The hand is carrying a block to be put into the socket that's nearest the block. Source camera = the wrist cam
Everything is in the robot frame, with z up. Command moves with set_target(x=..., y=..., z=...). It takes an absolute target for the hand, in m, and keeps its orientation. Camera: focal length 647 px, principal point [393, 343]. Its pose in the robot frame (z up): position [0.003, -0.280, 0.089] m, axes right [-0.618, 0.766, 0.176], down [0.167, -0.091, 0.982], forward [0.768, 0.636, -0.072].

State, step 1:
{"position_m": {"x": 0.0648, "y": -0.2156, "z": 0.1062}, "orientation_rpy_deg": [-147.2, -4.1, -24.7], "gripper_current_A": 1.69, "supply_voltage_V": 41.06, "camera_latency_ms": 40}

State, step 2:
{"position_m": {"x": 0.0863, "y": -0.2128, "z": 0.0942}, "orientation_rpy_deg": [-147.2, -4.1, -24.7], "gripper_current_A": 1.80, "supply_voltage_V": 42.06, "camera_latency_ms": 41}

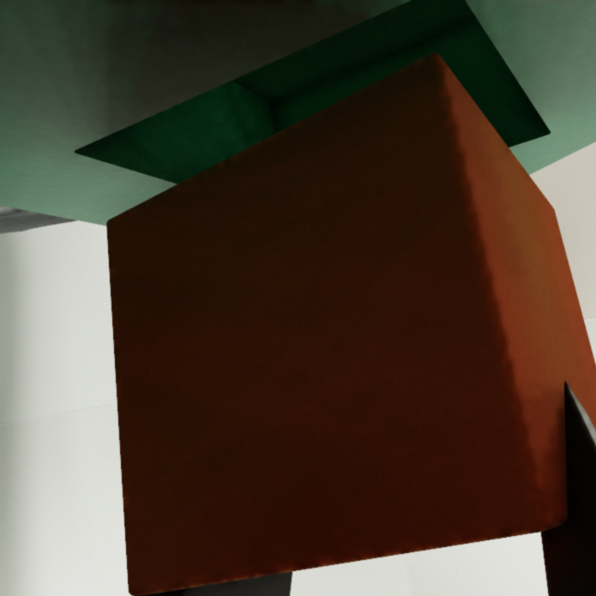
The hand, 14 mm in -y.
set_target(x=0.0863, y=-0.2268, z=0.0942)
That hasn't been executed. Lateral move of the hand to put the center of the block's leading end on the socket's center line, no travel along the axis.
set_target(x=0.0803, y=-0.2170, z=0.0942)
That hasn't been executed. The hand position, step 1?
{"x": 0.0648, "y": -0.2156, "z": 0.1062}
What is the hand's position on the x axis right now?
0.0863 m
